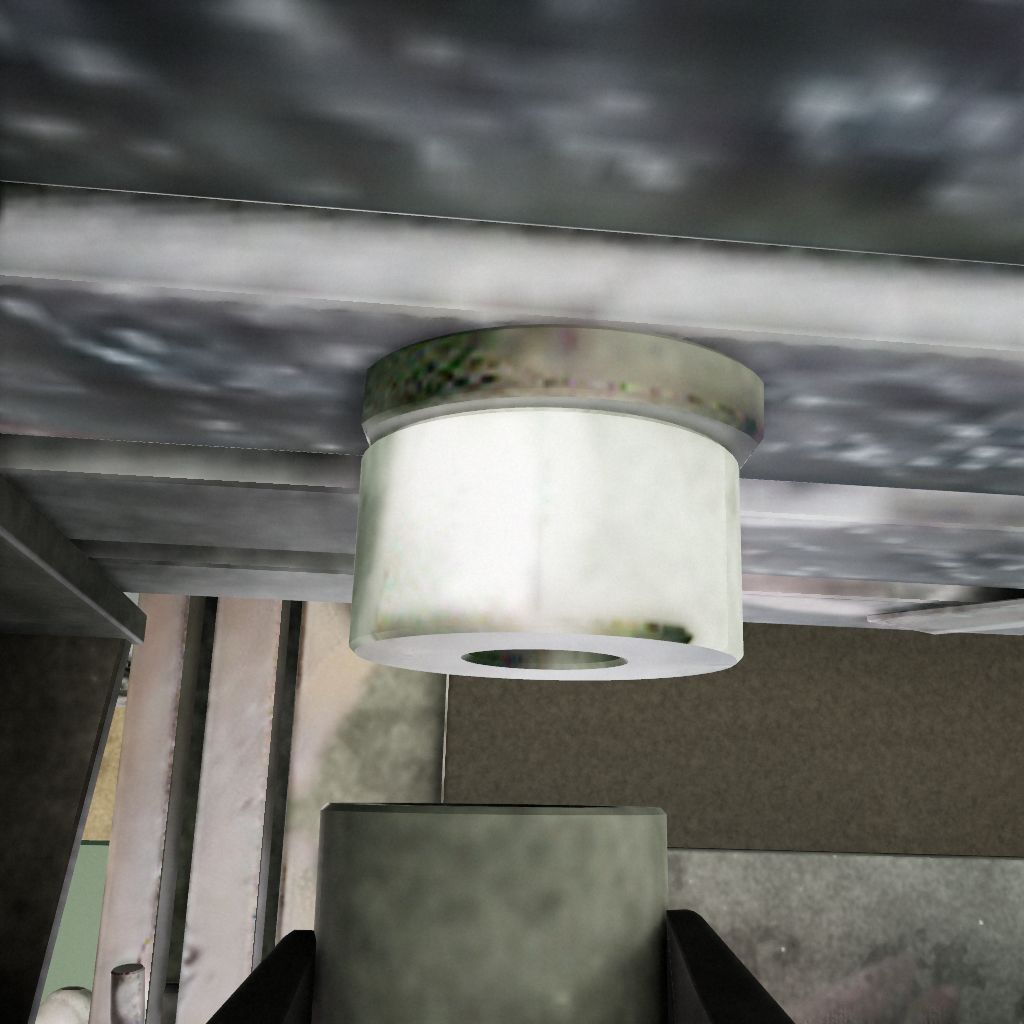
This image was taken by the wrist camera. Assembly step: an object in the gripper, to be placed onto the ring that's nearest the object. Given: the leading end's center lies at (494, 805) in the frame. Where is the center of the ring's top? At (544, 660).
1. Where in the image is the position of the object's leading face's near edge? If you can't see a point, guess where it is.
(489, 807)
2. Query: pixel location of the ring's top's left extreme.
(348, 654)
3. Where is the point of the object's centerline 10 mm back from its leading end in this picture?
(492, 911)
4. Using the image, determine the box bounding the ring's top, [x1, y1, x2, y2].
[348, 631, 741, 681]
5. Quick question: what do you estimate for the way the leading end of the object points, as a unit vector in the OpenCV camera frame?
[0.01, -0.97, 0.25]
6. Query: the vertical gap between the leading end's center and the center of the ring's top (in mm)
14.6
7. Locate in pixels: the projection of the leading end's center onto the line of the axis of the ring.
(540, 806)
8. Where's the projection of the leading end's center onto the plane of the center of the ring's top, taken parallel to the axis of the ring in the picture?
(499, 658)
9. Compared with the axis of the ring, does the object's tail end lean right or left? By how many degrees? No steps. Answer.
1° right
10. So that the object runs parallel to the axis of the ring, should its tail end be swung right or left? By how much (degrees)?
1° left
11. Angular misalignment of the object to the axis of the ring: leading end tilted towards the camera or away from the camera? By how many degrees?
0°
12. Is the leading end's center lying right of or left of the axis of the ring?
Left
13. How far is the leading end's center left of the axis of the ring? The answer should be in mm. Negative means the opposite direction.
4.7
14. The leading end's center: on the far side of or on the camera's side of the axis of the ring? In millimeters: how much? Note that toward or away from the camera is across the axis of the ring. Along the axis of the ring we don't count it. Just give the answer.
0.4 mm to the camera's side
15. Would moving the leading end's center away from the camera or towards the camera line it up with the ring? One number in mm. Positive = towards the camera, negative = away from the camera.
-0.4
